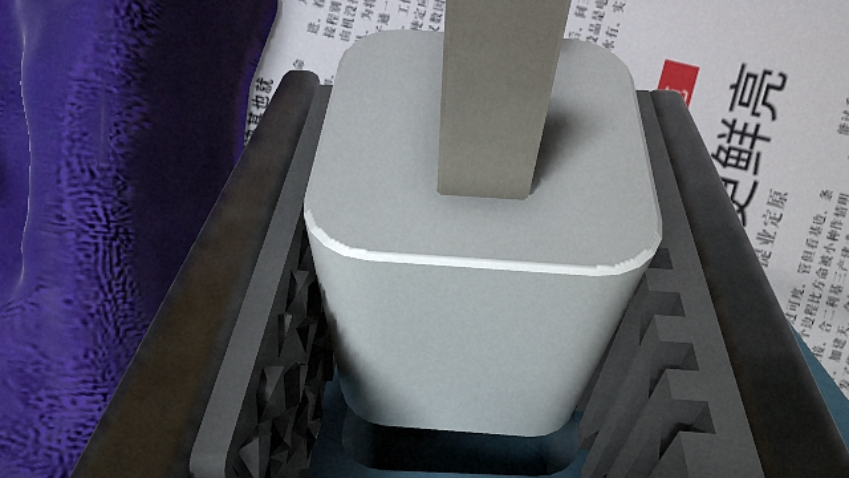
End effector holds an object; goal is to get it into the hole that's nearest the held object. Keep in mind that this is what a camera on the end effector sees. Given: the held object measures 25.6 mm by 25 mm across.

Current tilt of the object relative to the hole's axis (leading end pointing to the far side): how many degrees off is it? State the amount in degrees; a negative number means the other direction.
+24

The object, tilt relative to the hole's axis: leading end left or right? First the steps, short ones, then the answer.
Leading end at [460, 323]
30 mm back along its center line: [484, 127]
If it were straight, that would be at [464, 57]
The difference has a component of 19.2 px right
At about 11.89 px/mm, that's 19.2 / 11.89 = 1.6 mm
Its back end leans asin(1.6 / 30) = 3° that way, so its leading end points left
=> Left

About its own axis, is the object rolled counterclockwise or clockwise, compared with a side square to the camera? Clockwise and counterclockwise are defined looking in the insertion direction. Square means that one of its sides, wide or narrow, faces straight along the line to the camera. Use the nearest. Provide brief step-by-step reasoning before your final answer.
Across its leading end, its midline runs from [352, 316] to [570, 331]
Square to the camera, that would run from [353, 310] to [570, 338]
So it's rolled about 4° counterclockwise
=> Counterclockwise

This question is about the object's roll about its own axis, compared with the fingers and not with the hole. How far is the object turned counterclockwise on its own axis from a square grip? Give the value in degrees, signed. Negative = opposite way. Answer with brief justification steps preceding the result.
Across its leading end, its midline runs from [352, 316] to [570, 331]
Square in the fingers, that would run from [352, 315] to [570, 332]
So it's rolled about 0°
=> 0

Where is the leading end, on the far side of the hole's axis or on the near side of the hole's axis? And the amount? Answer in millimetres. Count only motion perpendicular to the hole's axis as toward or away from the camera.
0.1 mm to the far side
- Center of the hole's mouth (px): [460, 385]
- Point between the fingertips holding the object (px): [472, 177]
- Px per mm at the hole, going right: 8.3
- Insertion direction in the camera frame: [0.02, 0.88, 0.47]
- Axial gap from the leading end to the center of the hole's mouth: 9.0 mm
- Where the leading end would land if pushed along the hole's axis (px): [459, 384]
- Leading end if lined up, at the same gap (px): [461, 324]
